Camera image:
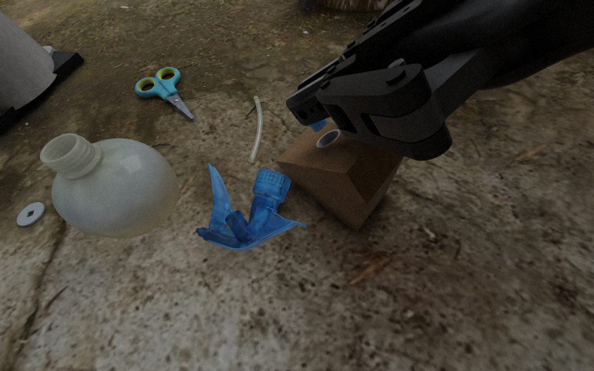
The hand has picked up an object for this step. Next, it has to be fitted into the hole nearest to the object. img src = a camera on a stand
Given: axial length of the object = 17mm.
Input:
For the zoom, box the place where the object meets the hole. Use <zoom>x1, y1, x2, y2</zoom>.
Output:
<zoom>290, 70, 390, 170</zoom>
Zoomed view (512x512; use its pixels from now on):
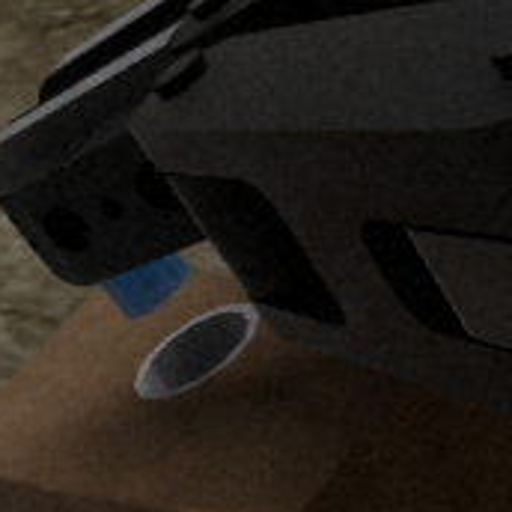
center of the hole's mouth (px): (195, 350)
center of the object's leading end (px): (159, 293)
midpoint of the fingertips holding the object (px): (96, 159)
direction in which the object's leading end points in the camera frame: [0.66, 0.65, 0.38]
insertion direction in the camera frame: [0.57, 0.67, 0.48]
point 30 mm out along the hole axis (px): (80, 176)
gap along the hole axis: 9.3 mm
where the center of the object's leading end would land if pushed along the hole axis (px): (191, 343)
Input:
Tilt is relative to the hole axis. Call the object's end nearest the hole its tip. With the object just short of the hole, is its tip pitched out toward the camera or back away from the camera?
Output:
Out toward the camera
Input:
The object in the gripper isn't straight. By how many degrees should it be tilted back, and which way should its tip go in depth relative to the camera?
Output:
5°, tip away from the camera
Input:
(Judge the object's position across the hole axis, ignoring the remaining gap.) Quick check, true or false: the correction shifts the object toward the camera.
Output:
True
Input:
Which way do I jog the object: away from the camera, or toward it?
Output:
toward
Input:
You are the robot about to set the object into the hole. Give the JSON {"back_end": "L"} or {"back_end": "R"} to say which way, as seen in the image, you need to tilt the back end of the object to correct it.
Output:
{"back_end": "R"}
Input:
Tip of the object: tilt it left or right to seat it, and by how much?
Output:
Left by 6°
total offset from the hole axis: 3.0 mm
